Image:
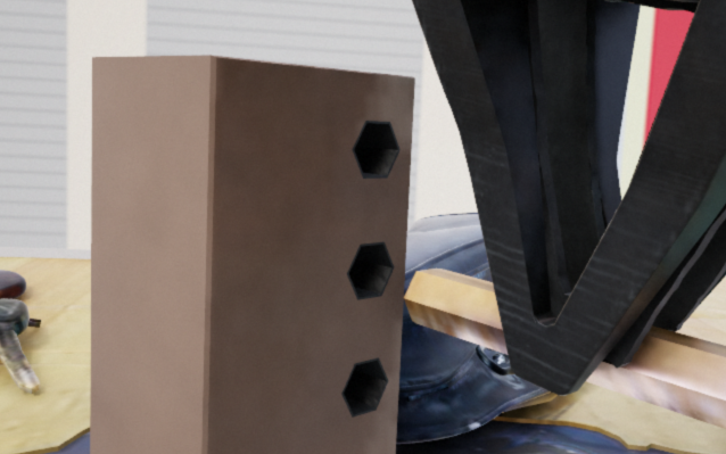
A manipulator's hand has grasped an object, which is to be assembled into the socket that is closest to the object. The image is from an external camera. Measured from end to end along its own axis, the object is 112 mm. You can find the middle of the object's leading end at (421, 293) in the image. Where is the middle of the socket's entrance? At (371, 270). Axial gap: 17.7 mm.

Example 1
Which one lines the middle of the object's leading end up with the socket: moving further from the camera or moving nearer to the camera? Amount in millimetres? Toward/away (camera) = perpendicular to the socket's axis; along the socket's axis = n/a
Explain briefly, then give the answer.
Leading end at (421, 293), socket at (371, 270)
Gap along the axis ≈ 17.7 mm
Pushed straight in, it lands at (356, 277)
Its miss has a component of 12.2 px nearer to the camera
Scale that way ≈ 3.57 px/mm
Offset = 12.2 / 3.57 = 3.4 mm
Answer: Further, 3.4 mm
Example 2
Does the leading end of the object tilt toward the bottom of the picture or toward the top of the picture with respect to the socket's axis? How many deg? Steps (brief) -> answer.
Leading end at (421, 293)
50 mm back along its center line: (668, 367)
If it were straight, that would be at (670, 356)
The difference has a component of 11.6 px toward the bottom of the picture
At about 6.92 px/mm, that's 11.6 / 6.92 = 1.7 mm
Its back end leans asin(1.7 / 50) = 2° that way, so its leading end points toward the top of the picture
Answer: Up, 2°
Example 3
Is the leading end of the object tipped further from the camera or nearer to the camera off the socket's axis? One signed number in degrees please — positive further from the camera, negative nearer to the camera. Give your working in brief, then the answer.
Leading end at (421, 293)
50 mm back along its center line: (668, 367)
If it were straight, that would be at (670, 356)
The difference has a component of 1.2 px further from the camera
At about 2.99 px/mm, that's 1.2 / 2.99 = 0.4 mm
Its back end leans asin(0.4 / 50) = 0° that way
Answer: 0
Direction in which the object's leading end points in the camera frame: [-0.73, -0.16, 0.66]
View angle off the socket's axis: 45°
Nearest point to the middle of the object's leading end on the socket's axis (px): (435, 286)
